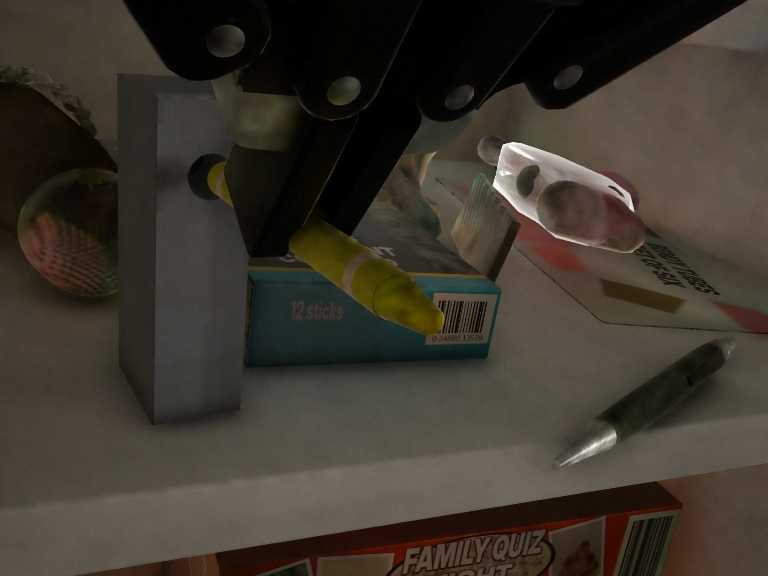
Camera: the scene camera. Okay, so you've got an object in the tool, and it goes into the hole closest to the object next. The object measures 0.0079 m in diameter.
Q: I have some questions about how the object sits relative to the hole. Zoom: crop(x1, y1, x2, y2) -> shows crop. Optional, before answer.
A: crop(140, 90, 260, 210)
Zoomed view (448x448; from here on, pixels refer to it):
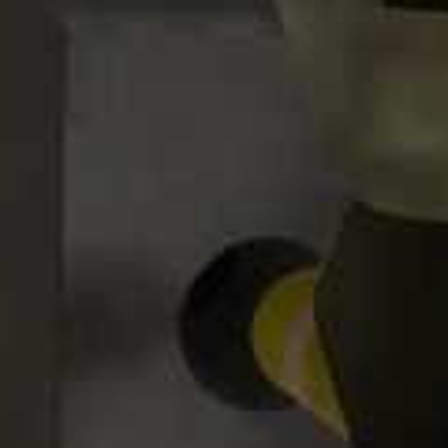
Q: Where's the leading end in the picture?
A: [304, 323]
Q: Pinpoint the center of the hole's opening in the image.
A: [267, 325]
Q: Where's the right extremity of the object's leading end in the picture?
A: [363, 315]
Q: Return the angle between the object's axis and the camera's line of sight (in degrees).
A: 24°
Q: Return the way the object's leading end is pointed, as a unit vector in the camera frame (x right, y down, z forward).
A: [-0.51, -0.35, 0.79]
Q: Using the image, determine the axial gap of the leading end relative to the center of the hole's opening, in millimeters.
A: 6.8 mm
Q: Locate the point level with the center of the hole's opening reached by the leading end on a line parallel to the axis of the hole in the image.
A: [266, 297]
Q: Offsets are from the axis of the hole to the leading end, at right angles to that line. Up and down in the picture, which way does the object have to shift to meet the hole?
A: Down
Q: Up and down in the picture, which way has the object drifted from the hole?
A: Up
